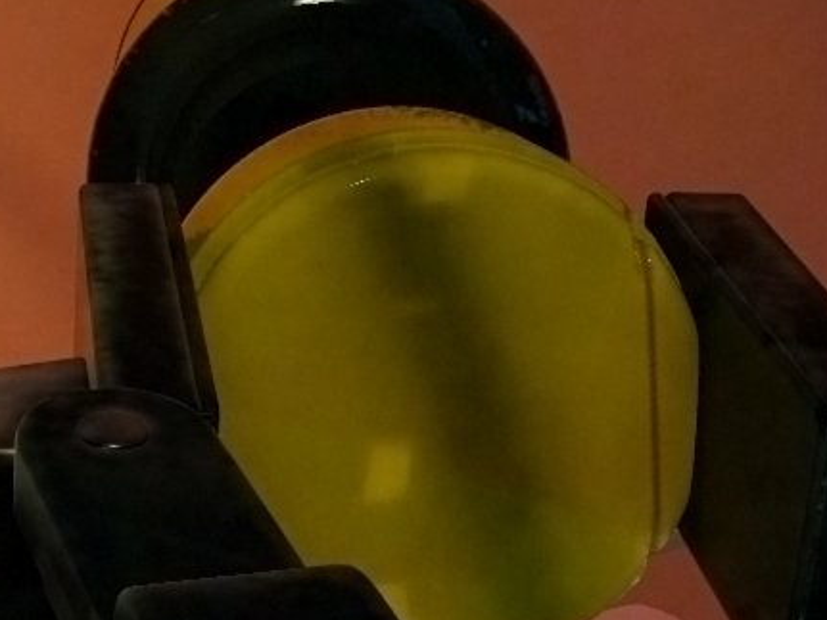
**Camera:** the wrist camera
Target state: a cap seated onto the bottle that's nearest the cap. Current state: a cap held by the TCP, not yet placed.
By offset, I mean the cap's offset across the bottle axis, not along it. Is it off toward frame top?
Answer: No
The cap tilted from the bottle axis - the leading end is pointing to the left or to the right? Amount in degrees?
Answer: Left, 6.4°
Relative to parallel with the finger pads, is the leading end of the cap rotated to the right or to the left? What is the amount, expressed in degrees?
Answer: Left, 0.6°
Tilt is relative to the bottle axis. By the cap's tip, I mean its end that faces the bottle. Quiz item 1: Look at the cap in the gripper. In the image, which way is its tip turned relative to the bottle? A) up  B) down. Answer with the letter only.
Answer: A
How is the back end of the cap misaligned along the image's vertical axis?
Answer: Tilted down
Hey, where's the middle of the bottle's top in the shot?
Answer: (344, 236)
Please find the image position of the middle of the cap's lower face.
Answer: (392, 352)
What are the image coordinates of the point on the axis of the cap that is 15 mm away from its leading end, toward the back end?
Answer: (434, 410)
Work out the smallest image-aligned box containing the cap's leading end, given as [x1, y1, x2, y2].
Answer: [144, 107, 642, 588]
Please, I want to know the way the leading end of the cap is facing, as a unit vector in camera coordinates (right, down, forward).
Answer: [0.02, -0.14, 0.99]
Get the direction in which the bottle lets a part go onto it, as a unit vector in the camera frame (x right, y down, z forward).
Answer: [0.13, -0.10, 0.99]
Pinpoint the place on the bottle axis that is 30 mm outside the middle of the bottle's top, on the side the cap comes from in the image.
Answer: (371, 309)
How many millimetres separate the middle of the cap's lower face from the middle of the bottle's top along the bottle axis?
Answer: Can't tell exactly when looking along the axis: probably 11 to 31 mm. A look from the side would help.
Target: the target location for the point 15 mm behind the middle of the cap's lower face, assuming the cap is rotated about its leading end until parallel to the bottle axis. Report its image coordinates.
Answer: (411, 402)
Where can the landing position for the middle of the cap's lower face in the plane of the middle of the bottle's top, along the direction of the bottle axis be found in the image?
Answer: (367, 284)
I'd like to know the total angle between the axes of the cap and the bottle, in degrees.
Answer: 6.8°
